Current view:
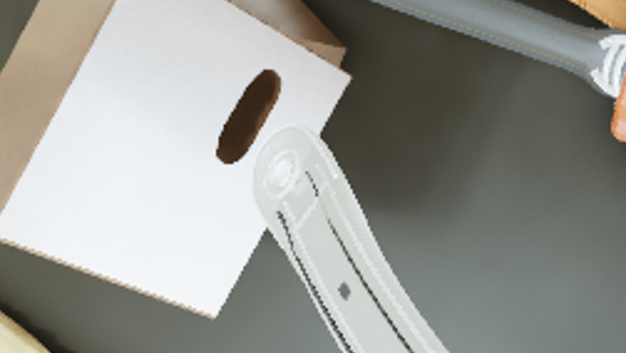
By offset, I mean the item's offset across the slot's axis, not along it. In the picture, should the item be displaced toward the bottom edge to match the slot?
No

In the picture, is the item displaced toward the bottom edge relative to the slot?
Yes

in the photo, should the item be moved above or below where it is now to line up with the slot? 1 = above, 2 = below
1

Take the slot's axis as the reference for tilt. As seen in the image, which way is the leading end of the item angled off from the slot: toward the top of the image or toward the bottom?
top

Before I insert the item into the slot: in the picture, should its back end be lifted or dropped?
Lifted

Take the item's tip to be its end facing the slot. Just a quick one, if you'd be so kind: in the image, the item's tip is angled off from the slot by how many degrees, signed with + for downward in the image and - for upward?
-10°

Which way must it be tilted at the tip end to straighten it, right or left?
left

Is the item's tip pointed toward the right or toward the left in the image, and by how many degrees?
Toward the right, 5°

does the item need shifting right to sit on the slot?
no

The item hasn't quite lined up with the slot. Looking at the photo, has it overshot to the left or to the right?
It has overshot to the right.
